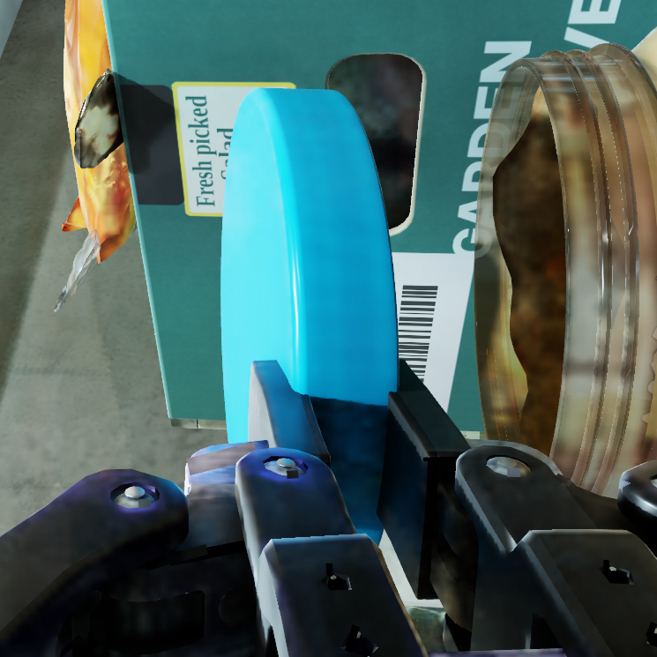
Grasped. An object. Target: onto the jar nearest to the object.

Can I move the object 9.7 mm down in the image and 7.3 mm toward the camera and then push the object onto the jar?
No. That move goes the wrong way. Tilt the object's rear end 3 degrees up in the image and 12 degrees away from the camera, pivoting on its leading end. Move the object 9.7 mm up in the image and 7.3 mm toward the camera. Then guide it straight on.
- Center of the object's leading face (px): [328, 328]
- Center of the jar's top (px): [509, 282]
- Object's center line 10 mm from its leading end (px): [279, 329]
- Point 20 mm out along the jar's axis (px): [401, 279]
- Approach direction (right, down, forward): [0.99, 0.02, -0.11]
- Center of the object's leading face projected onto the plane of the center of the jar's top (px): [502, 333]
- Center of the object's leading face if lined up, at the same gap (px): [330, 278]
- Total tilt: 12 degrees
